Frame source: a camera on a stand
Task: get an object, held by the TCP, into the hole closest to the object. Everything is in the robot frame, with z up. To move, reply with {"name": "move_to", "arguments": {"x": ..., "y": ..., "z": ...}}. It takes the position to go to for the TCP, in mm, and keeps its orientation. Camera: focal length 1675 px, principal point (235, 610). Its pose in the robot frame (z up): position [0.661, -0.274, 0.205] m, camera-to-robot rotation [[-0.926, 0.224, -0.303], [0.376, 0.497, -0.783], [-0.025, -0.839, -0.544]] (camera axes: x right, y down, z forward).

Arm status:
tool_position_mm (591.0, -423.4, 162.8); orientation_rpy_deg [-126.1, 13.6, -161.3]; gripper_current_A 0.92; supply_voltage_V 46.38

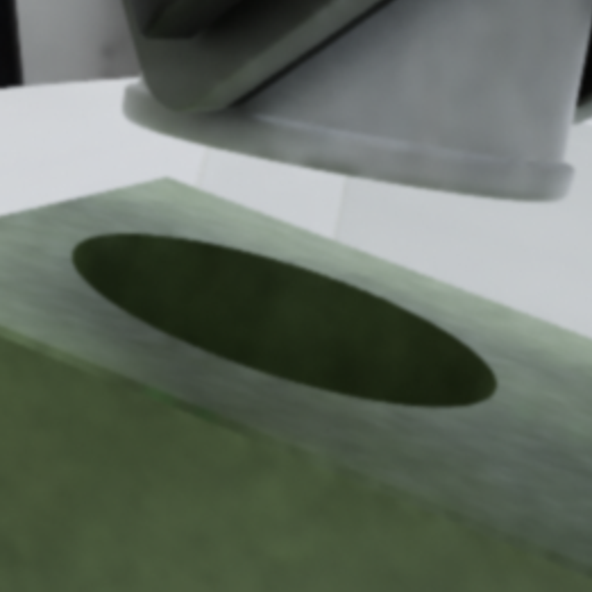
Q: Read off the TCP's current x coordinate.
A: 591.0 mm

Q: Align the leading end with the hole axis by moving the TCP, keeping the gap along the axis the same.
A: {"name": "move_to", "arguments": {"x": 591.5, "y": -423.7, "z": 163.0}}
